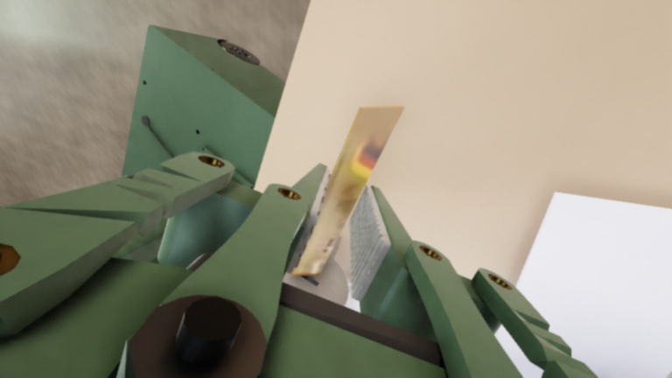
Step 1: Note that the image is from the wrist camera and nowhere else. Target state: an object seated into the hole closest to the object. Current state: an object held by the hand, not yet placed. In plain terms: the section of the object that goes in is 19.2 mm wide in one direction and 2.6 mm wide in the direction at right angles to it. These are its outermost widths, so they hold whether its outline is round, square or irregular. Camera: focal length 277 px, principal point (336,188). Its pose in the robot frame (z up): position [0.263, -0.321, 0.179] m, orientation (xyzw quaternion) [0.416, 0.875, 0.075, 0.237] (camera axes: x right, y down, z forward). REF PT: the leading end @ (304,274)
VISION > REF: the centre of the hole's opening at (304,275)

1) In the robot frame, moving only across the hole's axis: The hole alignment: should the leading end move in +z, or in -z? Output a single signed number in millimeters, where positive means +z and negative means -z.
0.0
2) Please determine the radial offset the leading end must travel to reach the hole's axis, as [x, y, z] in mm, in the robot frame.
[-0.1, 0.3, 0.0]
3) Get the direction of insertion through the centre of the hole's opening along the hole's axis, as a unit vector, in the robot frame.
[0.98, 0.20, 0.00]
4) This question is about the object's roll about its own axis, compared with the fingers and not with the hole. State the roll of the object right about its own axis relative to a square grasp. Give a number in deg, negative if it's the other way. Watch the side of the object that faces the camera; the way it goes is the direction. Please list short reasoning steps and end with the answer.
Across its leading end, its midline runs from (289,274) to (317,275)
Square in the fingers, that would run from (289,269) to (318,280)
So it's rolled about 26° right
Answer: 26
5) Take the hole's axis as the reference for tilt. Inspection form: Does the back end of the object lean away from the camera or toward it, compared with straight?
The back end leans 6° away from the camera.
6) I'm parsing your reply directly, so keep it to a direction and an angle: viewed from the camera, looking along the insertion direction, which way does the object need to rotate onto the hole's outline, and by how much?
clockwise 41°
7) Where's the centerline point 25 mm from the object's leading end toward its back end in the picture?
(318,242)
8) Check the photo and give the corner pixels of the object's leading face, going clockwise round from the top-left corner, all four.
(289,272), (317,273), (318,276), (289,275)
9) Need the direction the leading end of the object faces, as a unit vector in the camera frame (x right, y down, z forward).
[-0.38, 0.85, 0.36]
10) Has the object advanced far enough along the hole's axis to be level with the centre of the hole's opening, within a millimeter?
Yes
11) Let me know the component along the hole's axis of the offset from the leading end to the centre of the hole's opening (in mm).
0.7
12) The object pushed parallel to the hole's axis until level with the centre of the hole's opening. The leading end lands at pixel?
(303,275)
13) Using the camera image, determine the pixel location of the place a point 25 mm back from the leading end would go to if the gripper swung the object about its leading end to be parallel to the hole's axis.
(318,245)
